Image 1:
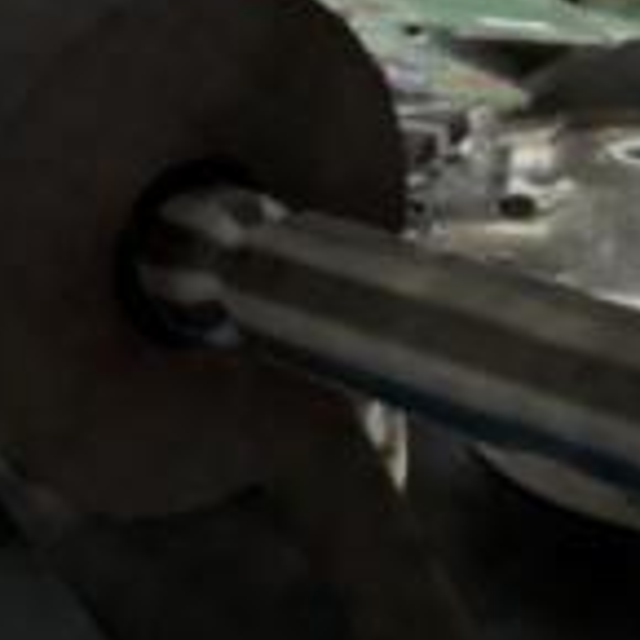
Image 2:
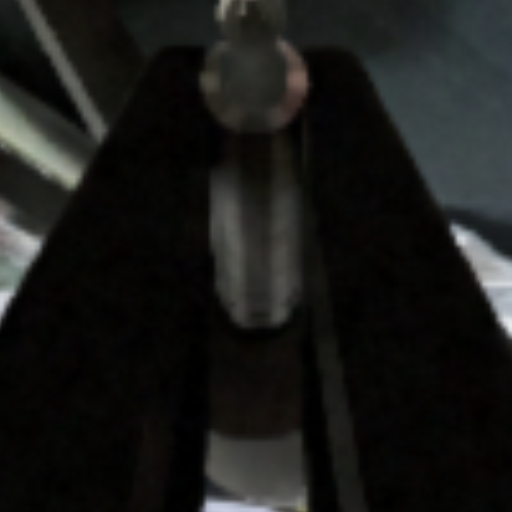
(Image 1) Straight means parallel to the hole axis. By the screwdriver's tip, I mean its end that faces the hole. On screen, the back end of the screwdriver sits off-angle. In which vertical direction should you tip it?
Down

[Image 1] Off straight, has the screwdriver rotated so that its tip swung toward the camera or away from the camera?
Away from the camera

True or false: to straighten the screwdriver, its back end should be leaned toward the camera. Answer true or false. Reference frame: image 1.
false

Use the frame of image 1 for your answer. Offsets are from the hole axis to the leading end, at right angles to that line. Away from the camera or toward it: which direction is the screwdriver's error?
Toward the camera.
